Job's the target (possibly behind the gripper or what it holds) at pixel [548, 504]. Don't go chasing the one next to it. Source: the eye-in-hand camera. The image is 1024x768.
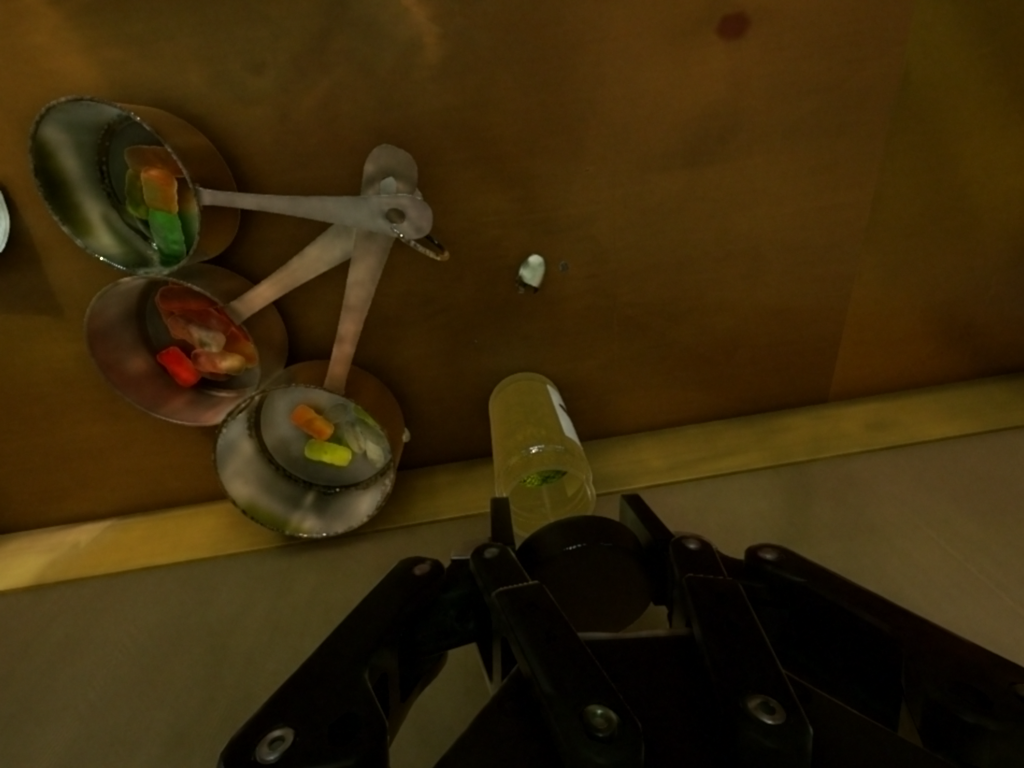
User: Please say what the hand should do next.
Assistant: Shift the grasped cap 4 mm left and 3 mm away from the camera. Then push it straight on.

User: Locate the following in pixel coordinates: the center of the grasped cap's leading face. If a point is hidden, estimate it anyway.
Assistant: x=576, y=566

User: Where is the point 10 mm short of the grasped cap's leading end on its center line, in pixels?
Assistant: x=584, y=592

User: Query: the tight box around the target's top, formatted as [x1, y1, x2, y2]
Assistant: [501, 465, 596, 539]

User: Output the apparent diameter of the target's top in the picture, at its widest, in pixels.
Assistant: 96

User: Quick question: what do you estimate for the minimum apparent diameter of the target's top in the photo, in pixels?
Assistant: 74

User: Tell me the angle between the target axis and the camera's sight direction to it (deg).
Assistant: 42.3

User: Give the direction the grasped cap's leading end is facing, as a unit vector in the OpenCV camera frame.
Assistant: [-0.09, -0.43, 0.90]

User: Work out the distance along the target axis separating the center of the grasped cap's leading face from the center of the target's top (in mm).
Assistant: 34

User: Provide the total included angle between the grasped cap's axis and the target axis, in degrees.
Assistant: 0.4
